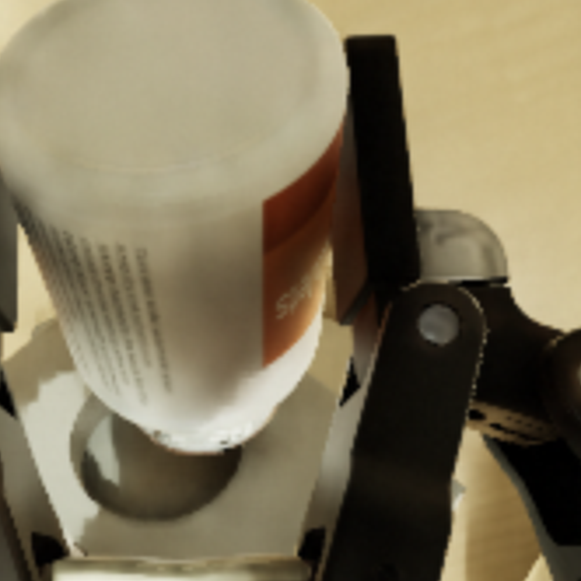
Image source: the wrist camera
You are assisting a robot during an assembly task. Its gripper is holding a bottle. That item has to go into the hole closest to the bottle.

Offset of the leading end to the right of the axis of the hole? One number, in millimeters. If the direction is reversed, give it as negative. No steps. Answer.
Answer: 13

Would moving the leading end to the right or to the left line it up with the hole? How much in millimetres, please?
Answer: Left, 13 mm

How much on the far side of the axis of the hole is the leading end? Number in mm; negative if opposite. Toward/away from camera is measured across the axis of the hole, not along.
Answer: 8

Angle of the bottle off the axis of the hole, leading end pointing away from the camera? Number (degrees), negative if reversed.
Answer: 1

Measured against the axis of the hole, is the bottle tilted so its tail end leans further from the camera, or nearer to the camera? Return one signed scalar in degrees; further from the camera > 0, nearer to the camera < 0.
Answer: -1

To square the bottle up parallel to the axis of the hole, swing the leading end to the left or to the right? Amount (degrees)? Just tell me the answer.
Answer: 0°

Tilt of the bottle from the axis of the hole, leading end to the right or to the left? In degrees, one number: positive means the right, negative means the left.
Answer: 0
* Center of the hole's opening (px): [155, 437]
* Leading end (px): [201, 383]
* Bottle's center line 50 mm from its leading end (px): [182, 241]
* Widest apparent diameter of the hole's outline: 176 px
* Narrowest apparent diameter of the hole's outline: 156 px
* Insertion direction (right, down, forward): [0.11, 0.56, 0.82]
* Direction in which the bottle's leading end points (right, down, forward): [0.11, 0.55, 0.83]
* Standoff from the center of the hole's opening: 7 mm
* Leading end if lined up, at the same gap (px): [152, 424]
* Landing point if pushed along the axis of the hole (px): [203, 398]
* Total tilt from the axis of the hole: 1°
